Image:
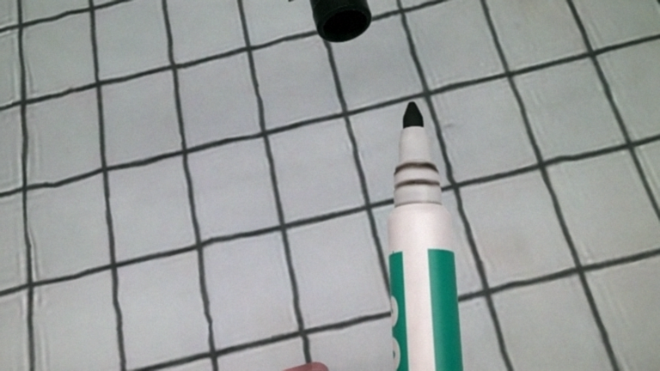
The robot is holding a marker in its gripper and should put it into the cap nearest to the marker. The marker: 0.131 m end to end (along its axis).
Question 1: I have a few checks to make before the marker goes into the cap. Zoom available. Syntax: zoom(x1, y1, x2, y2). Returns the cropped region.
zoom(260, 0, 520, 260)
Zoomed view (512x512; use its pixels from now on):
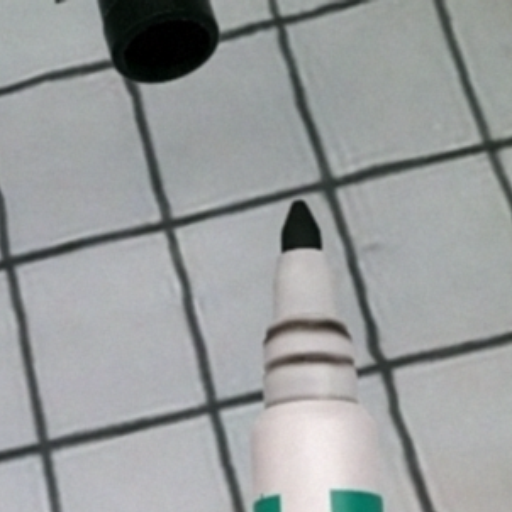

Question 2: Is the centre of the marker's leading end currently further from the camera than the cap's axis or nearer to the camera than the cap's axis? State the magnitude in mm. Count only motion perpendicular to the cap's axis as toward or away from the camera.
Nearer, 1 mm
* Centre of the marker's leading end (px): (298, 201)
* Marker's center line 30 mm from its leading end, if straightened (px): (367, 399)
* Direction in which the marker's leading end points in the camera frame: [-0.03, -0.96, 0.28]

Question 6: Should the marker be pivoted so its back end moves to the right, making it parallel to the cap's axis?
Yes
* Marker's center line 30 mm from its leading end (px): (312, 418)

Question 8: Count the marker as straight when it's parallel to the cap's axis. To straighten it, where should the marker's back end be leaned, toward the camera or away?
It should be leaned toward the camera.

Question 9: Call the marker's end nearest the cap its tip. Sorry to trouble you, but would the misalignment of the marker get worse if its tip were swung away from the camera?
No
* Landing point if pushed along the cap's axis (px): (236, 22)
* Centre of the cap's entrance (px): (166, 50)
